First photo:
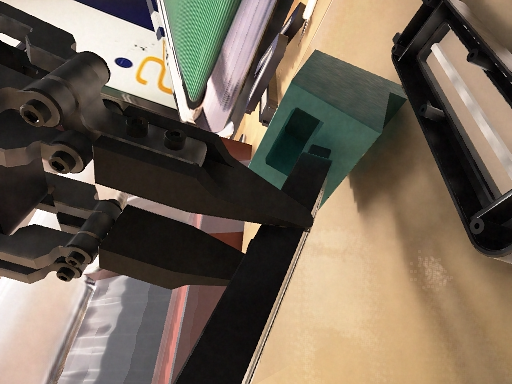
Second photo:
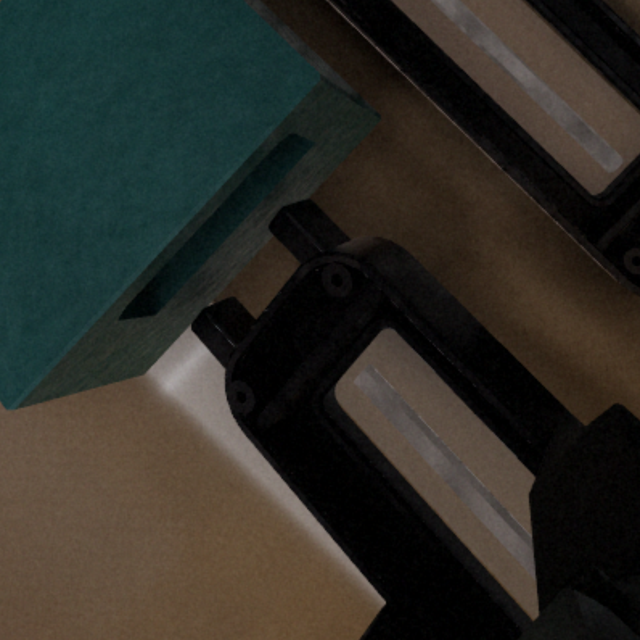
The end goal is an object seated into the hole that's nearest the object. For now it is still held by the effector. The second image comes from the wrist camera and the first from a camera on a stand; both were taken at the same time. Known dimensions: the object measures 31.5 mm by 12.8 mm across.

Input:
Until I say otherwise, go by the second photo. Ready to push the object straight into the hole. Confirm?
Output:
No. Twist the object 16.5° clockwise, as seen from its tail end. Move the object 14.8 mm to the near side. Then guide it straight in.
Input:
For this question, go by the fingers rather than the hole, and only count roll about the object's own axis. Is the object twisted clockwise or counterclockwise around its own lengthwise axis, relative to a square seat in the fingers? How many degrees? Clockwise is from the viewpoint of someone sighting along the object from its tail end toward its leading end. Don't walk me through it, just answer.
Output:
Counterclockwise, 11.4°
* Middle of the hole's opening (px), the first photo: [291, 143]
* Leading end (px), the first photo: [315, 169]
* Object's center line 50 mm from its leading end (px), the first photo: [276, 253]
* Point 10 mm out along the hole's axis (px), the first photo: [284, 156]
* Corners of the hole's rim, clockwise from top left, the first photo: [294, 105], [324, 122], [289, 177], [263, 162]
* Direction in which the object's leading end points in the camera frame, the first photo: [0.37, -0.58, 0.73]
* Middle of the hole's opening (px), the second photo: [218, 228]
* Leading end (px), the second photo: [248, 261]
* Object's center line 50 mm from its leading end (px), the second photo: [517, 553]
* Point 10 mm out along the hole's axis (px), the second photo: [270, 284]
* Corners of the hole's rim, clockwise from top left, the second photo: [289, 131], [316, 142], [155, 315], [112, 321]
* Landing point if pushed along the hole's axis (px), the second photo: [236, 248]
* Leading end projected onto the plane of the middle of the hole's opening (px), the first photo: [316, 166]
